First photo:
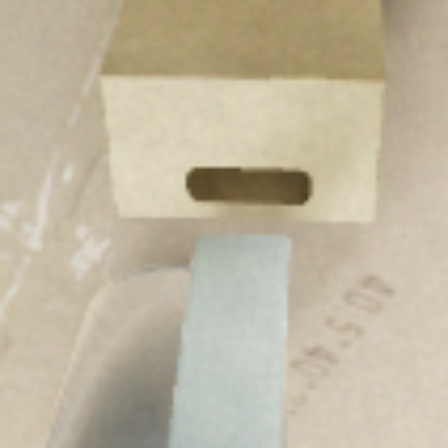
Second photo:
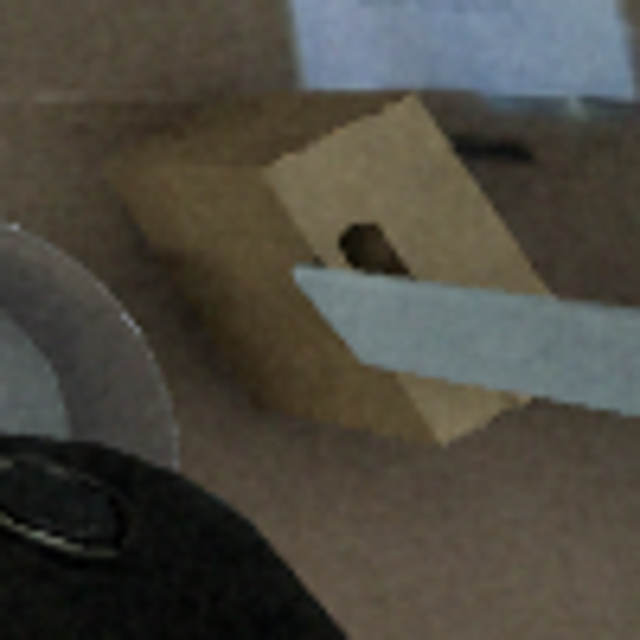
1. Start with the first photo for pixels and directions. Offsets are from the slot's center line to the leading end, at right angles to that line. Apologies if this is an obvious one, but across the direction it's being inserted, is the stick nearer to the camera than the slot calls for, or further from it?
further

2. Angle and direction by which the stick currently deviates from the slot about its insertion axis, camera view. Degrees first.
6° counterclockwise

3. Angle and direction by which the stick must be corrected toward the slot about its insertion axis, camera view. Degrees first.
6° clockwise
